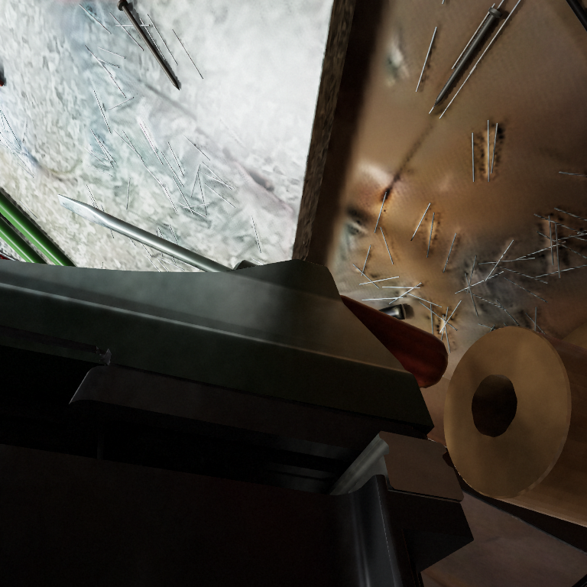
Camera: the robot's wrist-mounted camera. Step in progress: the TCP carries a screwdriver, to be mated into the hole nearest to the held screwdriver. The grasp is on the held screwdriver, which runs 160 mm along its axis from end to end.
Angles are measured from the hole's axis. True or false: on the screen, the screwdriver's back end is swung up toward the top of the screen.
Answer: True
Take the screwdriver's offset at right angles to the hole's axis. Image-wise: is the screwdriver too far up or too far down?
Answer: Too far up
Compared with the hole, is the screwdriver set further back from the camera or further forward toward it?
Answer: Further back
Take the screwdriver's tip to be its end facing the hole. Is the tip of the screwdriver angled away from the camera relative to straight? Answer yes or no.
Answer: no
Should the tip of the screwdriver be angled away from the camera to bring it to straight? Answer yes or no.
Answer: yes
